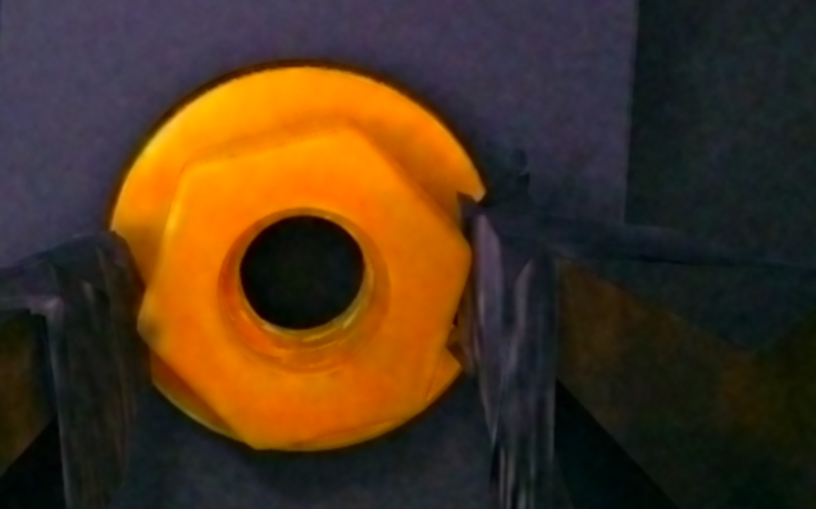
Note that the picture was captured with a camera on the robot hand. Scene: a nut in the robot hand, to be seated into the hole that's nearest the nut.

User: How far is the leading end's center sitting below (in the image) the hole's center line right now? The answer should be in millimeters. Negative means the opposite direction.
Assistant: 0

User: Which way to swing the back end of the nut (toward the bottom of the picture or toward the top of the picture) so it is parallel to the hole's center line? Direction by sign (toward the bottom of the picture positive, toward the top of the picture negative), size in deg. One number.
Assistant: -7

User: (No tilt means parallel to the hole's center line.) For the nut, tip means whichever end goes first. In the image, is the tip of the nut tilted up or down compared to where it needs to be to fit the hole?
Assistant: up

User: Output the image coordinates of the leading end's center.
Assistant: (301, 261)

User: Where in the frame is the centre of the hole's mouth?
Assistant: (299, 253)

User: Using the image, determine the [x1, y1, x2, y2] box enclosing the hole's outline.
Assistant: [105, 59, 494, 446]

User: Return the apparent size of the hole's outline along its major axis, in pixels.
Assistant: 389

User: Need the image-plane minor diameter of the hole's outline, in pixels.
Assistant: 385

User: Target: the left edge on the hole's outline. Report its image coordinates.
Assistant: (105, 253)

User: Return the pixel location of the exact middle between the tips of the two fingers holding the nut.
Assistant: (296, 284)

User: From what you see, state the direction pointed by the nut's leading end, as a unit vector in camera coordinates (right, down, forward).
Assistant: [0.01, -0.15, 0.99]

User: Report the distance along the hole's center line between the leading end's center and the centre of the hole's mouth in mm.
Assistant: Can't tell exactly from nearly end-on: about 2 to 15 mm. A side view would settle it.

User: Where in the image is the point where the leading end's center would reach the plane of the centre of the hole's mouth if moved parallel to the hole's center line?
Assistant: (300, 256)

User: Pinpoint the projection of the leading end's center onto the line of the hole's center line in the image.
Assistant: (300, 258)
